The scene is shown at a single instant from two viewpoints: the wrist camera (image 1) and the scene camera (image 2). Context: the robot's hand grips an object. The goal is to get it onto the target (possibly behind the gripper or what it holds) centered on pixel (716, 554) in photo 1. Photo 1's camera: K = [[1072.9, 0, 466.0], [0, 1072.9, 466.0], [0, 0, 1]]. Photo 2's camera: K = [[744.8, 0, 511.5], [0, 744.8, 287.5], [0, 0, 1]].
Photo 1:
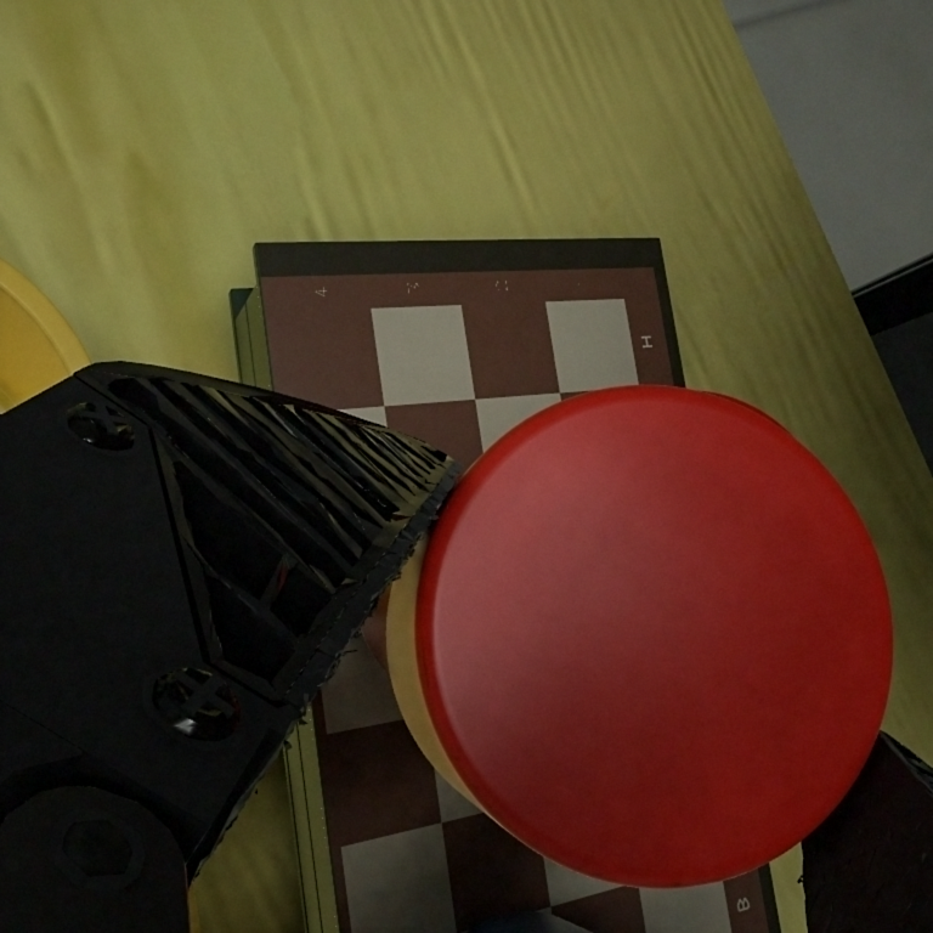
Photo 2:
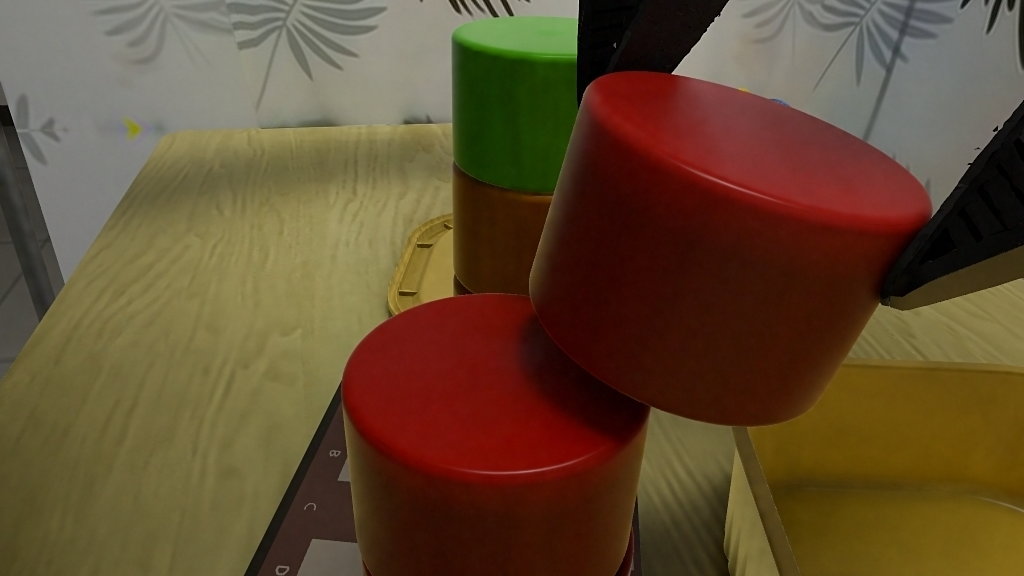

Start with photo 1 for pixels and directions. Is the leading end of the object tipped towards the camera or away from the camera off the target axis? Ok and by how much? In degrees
Away, 12 degrees
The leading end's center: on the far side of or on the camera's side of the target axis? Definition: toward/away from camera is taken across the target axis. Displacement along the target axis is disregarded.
Camera's side
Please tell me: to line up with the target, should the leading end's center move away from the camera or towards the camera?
Away
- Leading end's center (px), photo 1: (576, 633)
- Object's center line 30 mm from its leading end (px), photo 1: (647, 627)
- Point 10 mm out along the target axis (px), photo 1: (755, 547)
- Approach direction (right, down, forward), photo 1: [-0.37, 0.17, 0.91]
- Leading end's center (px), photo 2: (672, 324)
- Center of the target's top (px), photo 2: (498, 366)
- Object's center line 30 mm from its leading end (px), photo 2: (739, 172)
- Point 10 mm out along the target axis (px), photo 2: (499, 318)
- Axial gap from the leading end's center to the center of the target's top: 7 mm
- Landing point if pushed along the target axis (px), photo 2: (667, 354)
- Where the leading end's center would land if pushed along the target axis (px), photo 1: (555, 634)
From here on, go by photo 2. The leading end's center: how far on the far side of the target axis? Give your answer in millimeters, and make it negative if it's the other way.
10
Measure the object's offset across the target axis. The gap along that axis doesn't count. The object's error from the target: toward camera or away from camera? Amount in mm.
Away from camera, 10 mm.
